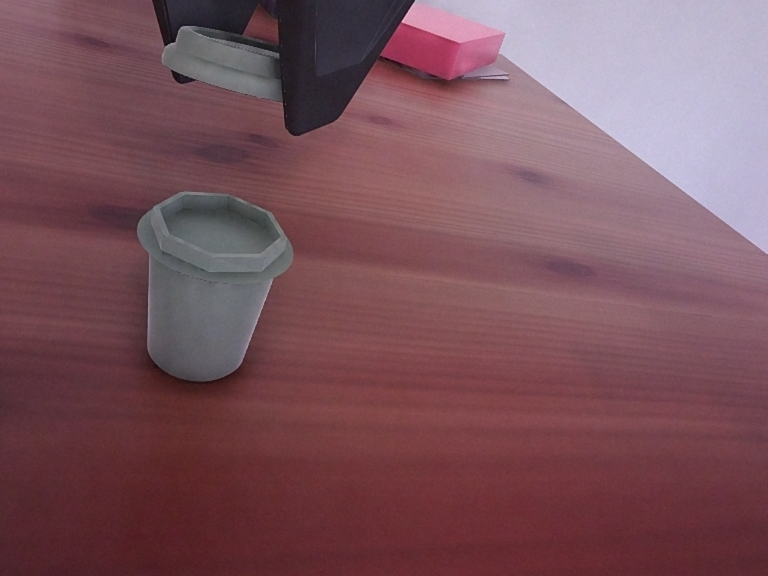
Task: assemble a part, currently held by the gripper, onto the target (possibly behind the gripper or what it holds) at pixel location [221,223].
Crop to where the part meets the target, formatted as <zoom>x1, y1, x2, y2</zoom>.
<zoom>120, 0, 450, 330</zoom>
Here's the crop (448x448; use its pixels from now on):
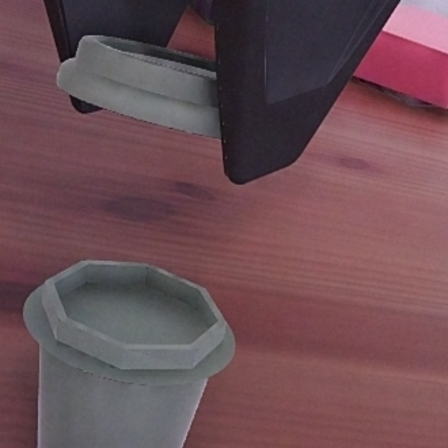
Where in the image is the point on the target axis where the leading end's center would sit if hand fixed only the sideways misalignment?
(175, 115)
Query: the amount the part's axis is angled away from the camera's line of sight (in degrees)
82.3°
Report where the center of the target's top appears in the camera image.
(137, 302)
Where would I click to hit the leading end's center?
(180, 111)
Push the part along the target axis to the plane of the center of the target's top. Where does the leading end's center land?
(142, 297)
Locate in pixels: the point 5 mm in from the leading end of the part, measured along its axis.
(186, 78)
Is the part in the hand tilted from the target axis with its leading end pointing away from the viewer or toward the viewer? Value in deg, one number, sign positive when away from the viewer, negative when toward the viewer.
-9.4
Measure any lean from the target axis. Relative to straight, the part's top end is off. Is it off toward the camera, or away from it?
away
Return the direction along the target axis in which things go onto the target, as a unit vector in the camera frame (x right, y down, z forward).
[-0.30, 0.81, 0.51]
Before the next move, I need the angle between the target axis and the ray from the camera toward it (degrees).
60.9°
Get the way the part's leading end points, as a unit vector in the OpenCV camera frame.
[-0.25, 0.89, 0.38]
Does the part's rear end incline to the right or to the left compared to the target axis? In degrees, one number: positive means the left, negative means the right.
1.4
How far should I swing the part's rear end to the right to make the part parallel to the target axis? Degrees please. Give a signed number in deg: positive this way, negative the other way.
1.4
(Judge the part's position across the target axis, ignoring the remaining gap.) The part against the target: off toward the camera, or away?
away
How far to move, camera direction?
2 mm toward the camera.
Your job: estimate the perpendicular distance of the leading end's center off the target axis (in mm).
2 mm
